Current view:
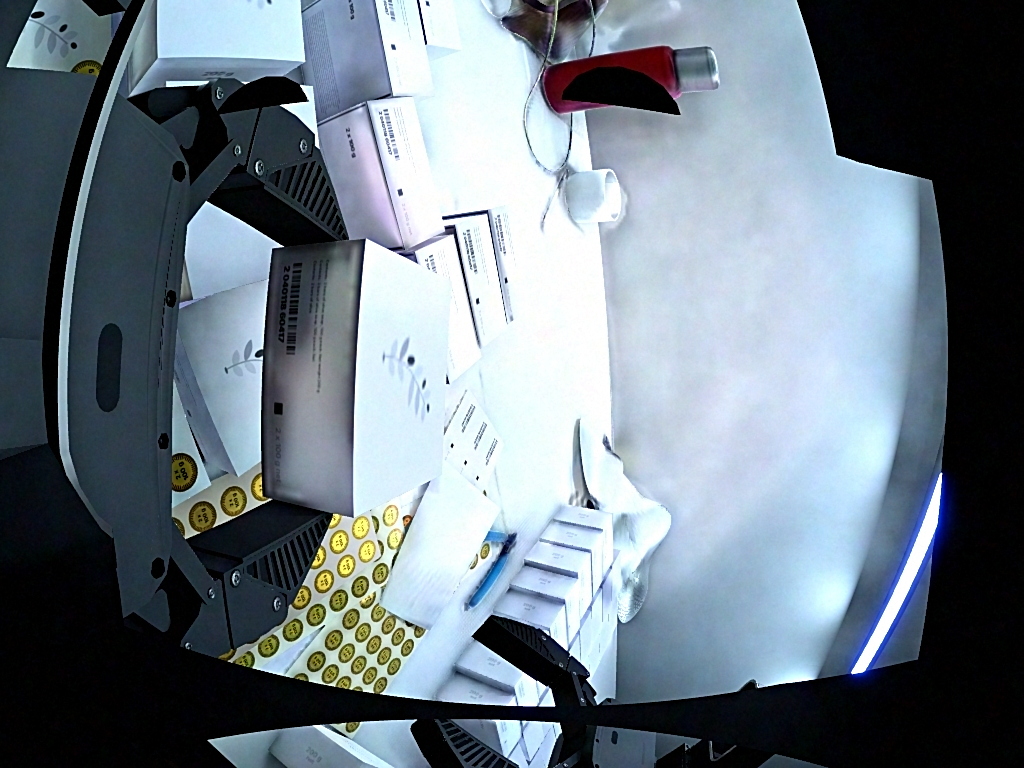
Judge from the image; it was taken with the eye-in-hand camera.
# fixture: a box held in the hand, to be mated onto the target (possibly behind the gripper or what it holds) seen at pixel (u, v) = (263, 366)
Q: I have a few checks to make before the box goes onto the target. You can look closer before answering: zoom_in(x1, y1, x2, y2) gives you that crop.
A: zoom_in(70, 170, 470, 570)
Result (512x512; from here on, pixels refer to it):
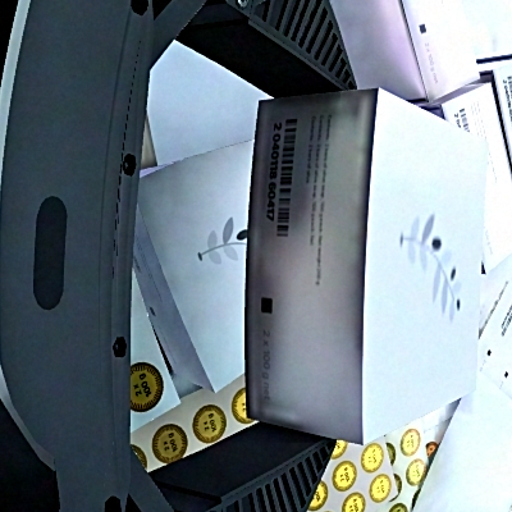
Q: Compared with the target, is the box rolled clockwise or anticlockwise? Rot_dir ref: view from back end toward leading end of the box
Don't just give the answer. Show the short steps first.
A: Across its leading end, its midline runs from [322, 394] to [334, 125]
Matched to the target, that would run from [354, 372] to [296, 127]
So it's rolled about 26° clockwise
So: clockwise
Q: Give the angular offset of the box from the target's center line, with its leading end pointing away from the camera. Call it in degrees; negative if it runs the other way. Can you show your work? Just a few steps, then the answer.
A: Leading end at [324, 260]
30 mm back along its center line: [392, 264]
If it were straight, that would be at [378, 265]
The difference has a component of 16.8 px further from the camera
At about 2.07 px/mm, that's 16.8 / 2.07 = 8.1 mm
Its back end leans asin(8.1 / 30) = 16° that way, so its leading end points nearer to the camera
So: -16
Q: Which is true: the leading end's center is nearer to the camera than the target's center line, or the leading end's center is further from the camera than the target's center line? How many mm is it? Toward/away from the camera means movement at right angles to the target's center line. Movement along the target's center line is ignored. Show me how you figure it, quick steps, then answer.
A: Leading end at [324, 260], target at [247, 251]
Gap along the axis ≈ 70.3 mm
Pushed straight on, it lands at [234, 251]
Its miss has a component of 13.0 px nearer to the camera
Scale that way ≈ 1.81 px/mm
Offset = 13.0 / 1.81 = 7.2 mm
So: 7.2 mm nearer
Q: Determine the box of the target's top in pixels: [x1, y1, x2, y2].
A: [129, 117, 344, 394]
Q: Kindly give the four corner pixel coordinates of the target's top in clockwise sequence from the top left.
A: [129, 181], [288, 117], [344, 305], [215, 394]
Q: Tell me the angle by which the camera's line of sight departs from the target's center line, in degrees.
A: 31
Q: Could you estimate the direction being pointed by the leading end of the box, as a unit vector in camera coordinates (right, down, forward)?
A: [-0.97, -0.06, 0.24]
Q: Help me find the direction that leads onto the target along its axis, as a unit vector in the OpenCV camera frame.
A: [-0.86, -0.07, 0.50]
